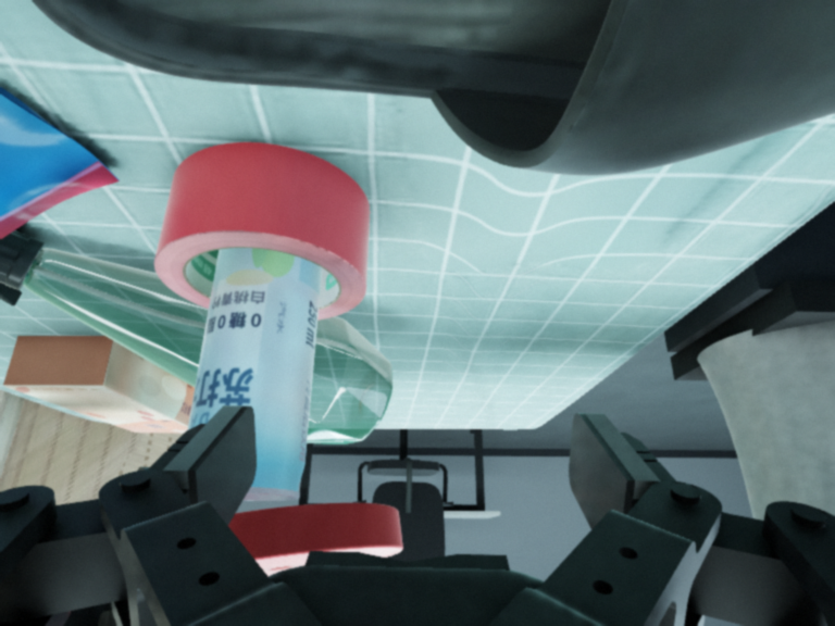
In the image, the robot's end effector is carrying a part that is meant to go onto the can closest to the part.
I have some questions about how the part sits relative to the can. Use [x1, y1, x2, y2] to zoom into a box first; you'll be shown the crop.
[160, 246, 540, 626]
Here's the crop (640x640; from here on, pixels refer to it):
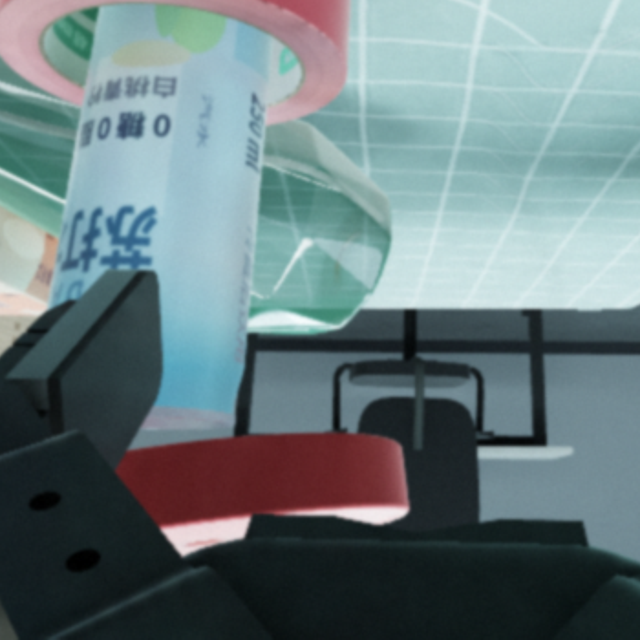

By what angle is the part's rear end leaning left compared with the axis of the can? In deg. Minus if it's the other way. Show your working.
Leading end at (201, 476)
10 mm back along its center line: (202, 521)
If it were straight, that would be at (196, 521)
The difference has a component of 5.4 px right
At about 4.37 px/mm, that's 5.4 / 4.37 = 1.2 mm
Its rear end leans asin(1.2 / 10) = 7° that way, so its leading end points left
So: -7

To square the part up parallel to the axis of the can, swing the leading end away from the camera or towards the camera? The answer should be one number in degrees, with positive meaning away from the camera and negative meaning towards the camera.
-7

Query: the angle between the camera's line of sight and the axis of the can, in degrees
87°

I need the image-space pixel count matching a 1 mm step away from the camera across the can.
0.3

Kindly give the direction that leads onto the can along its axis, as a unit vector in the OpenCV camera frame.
[0.01, -0.92, 0.39]

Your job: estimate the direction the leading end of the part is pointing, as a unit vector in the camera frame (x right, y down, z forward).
[-0.14, -0.87, 0.47]

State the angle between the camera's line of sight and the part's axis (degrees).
82°

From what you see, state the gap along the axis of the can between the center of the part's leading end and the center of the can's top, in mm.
12.5 mm

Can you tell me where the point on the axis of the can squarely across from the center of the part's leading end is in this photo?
(129, 475)

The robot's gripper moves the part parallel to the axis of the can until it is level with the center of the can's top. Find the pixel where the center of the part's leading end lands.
(206, 421)

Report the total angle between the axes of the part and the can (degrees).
10°
